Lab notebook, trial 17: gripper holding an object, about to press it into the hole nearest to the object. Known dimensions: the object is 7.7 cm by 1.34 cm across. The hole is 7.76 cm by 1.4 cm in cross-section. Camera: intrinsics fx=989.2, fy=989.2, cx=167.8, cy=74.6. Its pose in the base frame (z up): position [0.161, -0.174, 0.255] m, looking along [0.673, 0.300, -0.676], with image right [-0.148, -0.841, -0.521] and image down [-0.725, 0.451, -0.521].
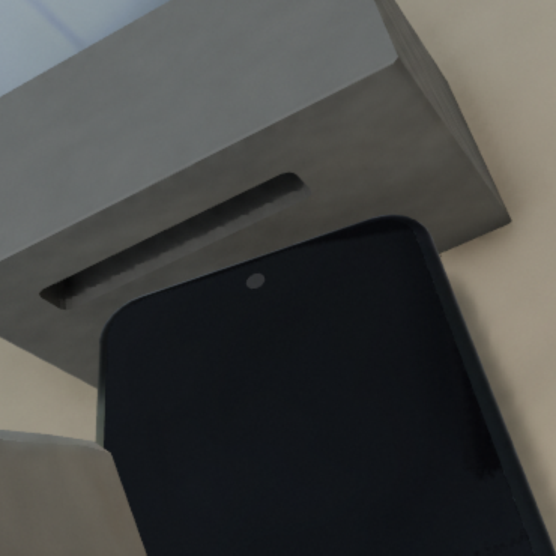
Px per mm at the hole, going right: 3.9
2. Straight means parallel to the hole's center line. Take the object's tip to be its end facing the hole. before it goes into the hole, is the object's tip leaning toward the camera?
no
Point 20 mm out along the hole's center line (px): (183, 314)
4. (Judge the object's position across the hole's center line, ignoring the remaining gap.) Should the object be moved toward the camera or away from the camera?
away from the camera
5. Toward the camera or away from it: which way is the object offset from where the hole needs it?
Toward
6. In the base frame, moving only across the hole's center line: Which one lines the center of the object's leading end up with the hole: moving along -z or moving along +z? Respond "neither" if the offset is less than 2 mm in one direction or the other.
-z
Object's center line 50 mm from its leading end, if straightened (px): (316, 495)
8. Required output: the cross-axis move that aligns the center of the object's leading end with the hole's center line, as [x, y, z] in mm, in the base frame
[0.0, 25.5, -8.4]
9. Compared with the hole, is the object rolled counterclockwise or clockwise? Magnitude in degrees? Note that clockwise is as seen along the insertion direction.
Clockwise, 10°
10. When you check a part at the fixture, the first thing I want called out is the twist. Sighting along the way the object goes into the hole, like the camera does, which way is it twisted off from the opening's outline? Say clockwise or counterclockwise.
clockwise
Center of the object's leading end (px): (261, 273)
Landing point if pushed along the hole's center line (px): (240, 189)
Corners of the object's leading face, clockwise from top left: (115, 300), (395, 205), (411, 245), (137, 335)
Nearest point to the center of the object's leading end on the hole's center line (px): (185, 328)
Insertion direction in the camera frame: [-0.15, -0.73, 0.67]
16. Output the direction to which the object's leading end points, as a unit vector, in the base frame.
[0.96, 0.05, -0.29]
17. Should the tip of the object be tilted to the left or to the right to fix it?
The tip should be tilted to the left.
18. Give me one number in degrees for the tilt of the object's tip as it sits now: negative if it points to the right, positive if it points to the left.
-4°
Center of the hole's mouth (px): (171, 245)
